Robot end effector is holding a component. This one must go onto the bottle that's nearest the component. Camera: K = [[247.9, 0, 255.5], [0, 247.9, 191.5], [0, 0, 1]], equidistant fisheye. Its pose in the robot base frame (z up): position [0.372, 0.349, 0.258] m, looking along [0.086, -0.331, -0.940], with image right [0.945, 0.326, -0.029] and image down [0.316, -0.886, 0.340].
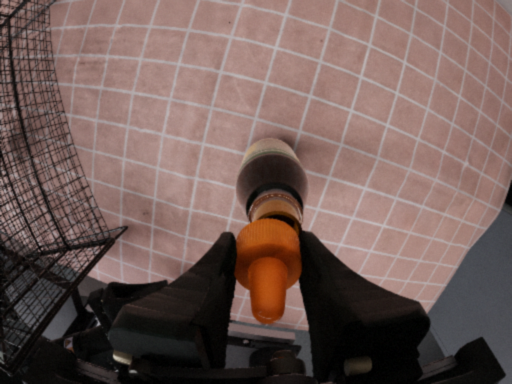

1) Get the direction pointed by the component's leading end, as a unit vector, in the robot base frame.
[-0.02, 0.04, -1.00]
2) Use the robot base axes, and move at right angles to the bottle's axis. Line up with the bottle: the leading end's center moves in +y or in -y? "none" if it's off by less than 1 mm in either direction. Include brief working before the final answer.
Move right ≈ 4.9 mm, along [0.92, 0.40, 0.00]
Move away from the camera ≈ -4.4 mm, along [0.40, -0.92, 0.00]
y: 4.9 × 0.4 + -4.4 × -0.92 = 6.0 mm
Answer: +y
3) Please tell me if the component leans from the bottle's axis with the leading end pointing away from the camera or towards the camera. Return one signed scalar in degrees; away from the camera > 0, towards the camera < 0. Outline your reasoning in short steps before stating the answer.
Leading end at (267, 245)
30 mm back along its center line: (268, 288)
If it were straight, that would be at (268, 286)
The difference has a component of 2.6 px away from the camera
At about 1.86 px/mm, that's 2.6 / 1.86 = 1.4 mm
Its tail end leans asin(1.4 / 30) = 3° that way, so its leading end points towards the camera
Answer: -3
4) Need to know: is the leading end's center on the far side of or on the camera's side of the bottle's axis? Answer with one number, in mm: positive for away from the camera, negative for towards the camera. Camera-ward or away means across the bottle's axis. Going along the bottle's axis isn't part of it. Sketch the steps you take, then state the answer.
Leading end at (267, 245), bottle at (276, 234)
Gap along the axis ≈ 3.3 mm
Pushed straight on, it lands at (267, 242)
Its miss has a component of 7.5 px away from the camera
Scale that way ≈ 1.72 px/mm
Offset = 7.5 / 1.72 = 4.4 mm
Answer: 4.4
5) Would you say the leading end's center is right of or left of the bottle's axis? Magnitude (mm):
Left, 4.9 mm
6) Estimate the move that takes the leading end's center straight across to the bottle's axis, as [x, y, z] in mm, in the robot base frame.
[2.8, 6.0, 0.0]
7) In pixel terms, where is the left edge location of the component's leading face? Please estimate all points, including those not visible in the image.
(235, 247)
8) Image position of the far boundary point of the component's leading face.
(269, 269)
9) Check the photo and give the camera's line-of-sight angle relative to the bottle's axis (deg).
30°
